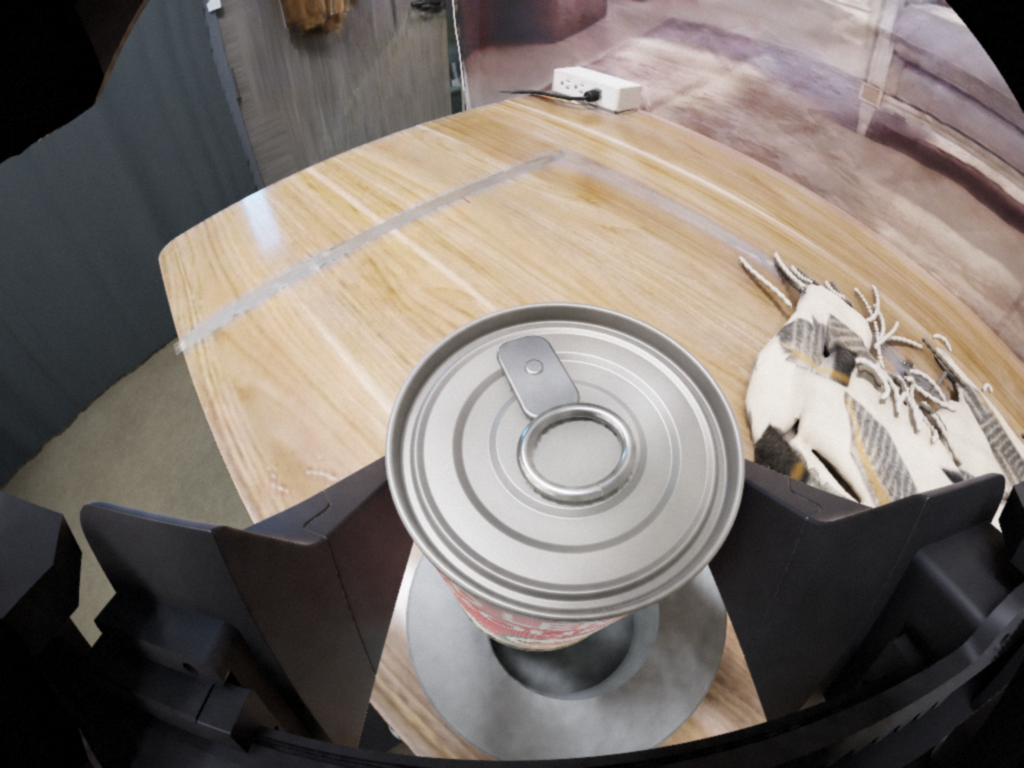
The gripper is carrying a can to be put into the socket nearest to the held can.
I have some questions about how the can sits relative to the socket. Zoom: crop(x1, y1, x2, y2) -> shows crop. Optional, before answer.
crop(310, 240, 800, 730)
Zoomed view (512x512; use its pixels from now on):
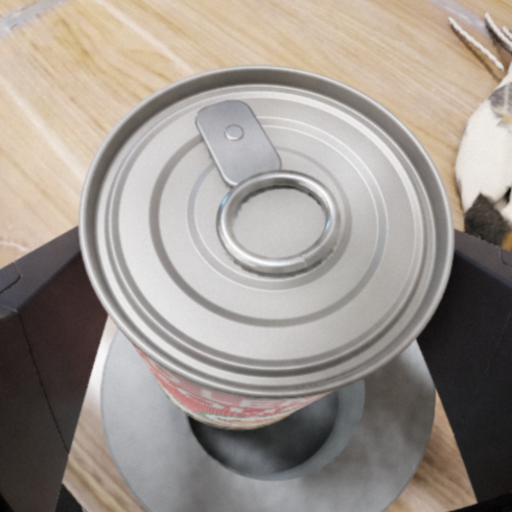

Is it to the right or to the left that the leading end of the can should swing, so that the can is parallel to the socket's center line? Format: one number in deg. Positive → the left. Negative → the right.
0

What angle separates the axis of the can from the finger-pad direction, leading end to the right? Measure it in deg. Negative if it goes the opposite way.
-1

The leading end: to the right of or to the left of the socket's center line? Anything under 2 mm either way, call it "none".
left

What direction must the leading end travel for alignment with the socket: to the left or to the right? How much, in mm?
right, 13 mm

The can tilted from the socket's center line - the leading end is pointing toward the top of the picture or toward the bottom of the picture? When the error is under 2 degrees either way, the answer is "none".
none

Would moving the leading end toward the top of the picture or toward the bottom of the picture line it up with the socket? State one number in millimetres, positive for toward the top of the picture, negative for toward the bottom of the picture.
-19

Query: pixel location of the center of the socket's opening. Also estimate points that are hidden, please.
(276, 391)

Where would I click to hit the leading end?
(239, 340)

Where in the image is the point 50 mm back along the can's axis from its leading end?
(250, 297)

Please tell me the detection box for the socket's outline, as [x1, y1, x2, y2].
[182, 306, 364, 480]

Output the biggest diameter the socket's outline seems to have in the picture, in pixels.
182 px

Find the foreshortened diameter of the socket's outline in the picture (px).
174 px

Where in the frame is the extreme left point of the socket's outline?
(182, 392)

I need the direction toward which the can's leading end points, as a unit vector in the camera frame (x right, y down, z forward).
[0.00, 0.61, 0.80]

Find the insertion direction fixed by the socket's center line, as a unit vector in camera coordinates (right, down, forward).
[-0.01, 0.59, 0.81]

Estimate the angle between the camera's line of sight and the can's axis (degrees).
14 degrees

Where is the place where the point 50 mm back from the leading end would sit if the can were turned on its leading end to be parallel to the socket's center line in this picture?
(251, 300)
